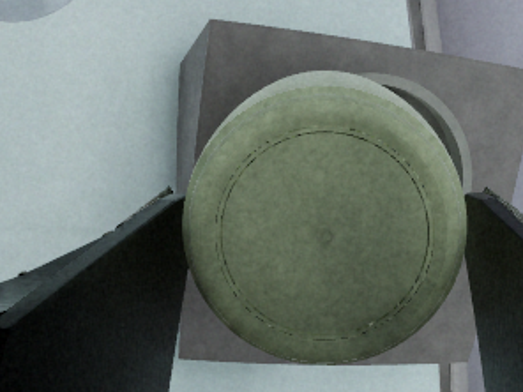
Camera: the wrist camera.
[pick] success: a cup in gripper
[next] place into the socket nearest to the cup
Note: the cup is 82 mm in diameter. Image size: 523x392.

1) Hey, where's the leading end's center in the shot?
[324, 185]
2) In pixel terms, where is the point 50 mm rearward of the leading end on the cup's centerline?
[324, 204]
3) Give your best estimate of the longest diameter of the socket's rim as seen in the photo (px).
211 px
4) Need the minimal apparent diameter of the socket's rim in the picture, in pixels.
193 px
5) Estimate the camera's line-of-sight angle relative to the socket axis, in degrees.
24 degrees
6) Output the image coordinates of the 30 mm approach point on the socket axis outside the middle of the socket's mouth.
[390, 216]
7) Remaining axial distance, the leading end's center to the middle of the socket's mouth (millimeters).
12 mm
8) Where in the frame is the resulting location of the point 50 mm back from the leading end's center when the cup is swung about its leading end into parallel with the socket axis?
[362, 236]
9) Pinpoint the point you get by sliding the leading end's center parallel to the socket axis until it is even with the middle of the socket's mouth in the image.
[318, 176]
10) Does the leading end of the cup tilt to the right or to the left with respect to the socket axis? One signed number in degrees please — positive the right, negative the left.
12
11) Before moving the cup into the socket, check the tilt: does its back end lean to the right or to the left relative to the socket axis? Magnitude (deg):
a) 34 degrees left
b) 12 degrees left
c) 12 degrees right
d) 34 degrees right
b
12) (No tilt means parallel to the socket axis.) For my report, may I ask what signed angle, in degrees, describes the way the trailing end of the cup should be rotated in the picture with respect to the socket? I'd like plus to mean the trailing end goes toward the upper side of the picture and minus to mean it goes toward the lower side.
-11°
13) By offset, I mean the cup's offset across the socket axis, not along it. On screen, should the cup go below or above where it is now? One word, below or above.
below
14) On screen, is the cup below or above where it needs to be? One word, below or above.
above
